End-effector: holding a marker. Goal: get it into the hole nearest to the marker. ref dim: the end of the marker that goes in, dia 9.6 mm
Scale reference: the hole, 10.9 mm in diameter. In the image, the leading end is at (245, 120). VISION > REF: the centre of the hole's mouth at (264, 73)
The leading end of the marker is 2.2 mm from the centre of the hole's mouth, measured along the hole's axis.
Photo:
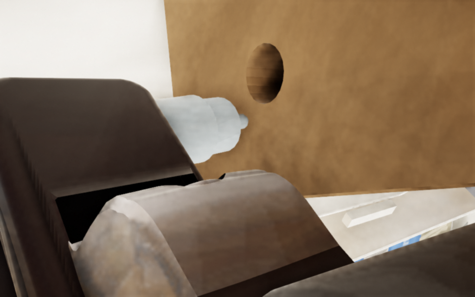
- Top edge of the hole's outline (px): (264, 42)
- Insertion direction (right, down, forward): [0.81, -0.04, 0.58]
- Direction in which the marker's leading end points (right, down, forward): [0.68, -0.15, 0.72]
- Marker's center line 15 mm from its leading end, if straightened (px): (173, 121)
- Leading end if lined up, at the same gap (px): (254, 73)
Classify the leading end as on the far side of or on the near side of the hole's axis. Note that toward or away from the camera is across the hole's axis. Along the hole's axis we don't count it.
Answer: Far side
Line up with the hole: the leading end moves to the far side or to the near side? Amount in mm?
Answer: Near side, 2.2 mm
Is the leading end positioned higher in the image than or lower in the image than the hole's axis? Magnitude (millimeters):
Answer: Lower, 8.6 mm
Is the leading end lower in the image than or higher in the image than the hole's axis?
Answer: Lower
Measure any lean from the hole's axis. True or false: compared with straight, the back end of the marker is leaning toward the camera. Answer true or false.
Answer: true
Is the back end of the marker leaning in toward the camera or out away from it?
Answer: toward
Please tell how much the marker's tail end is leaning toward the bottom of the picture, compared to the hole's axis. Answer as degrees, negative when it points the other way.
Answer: 5
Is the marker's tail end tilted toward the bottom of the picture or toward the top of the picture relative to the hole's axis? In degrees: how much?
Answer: Down, 5 deg
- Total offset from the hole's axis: 8.9 mm
